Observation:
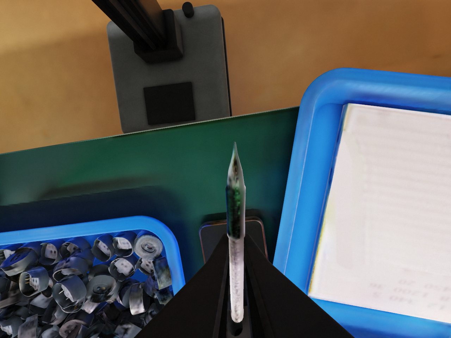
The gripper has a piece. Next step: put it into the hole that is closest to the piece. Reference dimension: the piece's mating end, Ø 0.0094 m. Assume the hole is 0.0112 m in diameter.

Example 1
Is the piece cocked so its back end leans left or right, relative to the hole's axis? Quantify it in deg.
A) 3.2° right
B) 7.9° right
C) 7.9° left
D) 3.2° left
B
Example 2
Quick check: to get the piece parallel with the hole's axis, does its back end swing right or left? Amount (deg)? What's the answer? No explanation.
Left, 7.9°
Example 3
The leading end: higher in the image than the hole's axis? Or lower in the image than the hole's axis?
Higher
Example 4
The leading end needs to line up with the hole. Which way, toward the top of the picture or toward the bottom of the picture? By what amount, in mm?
Down, 4 mm
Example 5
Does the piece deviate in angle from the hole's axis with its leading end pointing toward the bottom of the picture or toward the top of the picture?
Down
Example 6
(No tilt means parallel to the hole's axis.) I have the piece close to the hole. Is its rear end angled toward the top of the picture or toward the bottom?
Top
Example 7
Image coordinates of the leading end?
(237, 316)
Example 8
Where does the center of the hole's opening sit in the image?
(235, 326)
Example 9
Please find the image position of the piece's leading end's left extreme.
(231, 316)
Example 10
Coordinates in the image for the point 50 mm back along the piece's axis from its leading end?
(236, 271)
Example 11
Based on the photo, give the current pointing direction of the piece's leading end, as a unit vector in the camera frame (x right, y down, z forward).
[0.03, 0.90, 0.44]
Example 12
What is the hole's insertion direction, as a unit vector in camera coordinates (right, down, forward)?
[0.17, 0.78, 0.61]
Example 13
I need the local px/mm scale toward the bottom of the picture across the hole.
1.7
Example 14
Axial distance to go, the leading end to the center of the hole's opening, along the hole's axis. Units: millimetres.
Can't tell exactly from nearly end-on: about 1 to 20 mm. A side view would settle it.
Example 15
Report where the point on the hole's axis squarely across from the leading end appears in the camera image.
(233, 322)
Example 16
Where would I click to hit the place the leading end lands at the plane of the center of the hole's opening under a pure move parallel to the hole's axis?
(238, 319)
